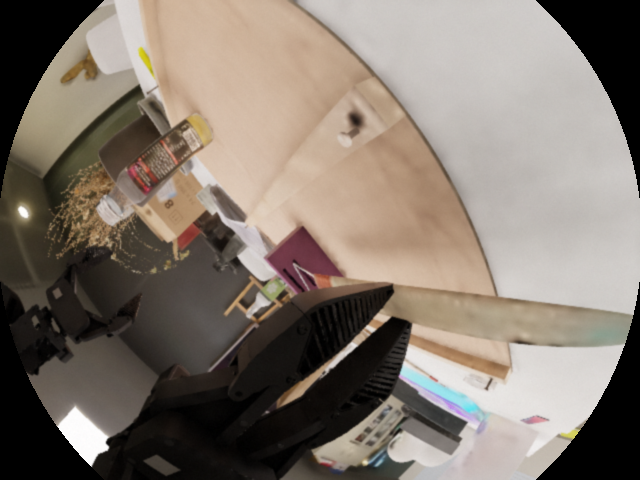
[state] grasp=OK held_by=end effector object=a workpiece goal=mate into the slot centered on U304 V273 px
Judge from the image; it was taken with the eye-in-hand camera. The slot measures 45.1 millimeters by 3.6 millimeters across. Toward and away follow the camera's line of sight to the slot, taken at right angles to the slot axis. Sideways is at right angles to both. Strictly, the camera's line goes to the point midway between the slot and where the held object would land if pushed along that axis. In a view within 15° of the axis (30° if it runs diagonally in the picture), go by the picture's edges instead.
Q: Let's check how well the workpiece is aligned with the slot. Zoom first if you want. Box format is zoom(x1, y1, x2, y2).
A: zoom(260, 220, 360, 320)
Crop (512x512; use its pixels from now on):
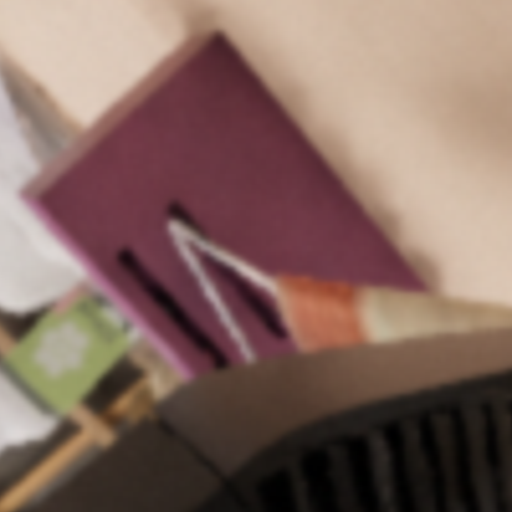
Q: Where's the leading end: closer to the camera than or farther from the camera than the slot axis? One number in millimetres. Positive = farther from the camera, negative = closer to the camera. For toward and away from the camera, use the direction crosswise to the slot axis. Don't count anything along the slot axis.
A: -3
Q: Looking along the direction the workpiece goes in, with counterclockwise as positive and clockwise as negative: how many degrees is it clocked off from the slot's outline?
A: -11°
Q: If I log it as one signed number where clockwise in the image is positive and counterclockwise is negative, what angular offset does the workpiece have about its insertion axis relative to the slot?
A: 11°
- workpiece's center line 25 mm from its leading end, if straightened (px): (254, 314)
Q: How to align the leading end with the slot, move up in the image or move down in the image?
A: up
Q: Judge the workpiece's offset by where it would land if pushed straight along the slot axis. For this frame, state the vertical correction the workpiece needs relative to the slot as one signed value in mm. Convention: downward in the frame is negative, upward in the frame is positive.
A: +7 mm
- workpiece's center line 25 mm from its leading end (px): (252, 307)
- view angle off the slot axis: 23 degrees
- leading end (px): (213, 297)
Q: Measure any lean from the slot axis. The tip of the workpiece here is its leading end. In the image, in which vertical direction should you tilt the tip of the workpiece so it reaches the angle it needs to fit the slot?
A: Up
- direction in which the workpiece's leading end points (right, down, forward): [-0.41, 0.07, 0.91]
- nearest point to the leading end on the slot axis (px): (235, 274)
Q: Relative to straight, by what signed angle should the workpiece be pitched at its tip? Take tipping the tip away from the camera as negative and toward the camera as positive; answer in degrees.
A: +2°
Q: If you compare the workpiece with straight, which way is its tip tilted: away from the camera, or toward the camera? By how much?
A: Away from the camera, 2 degrees
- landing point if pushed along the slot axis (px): (207, 294)
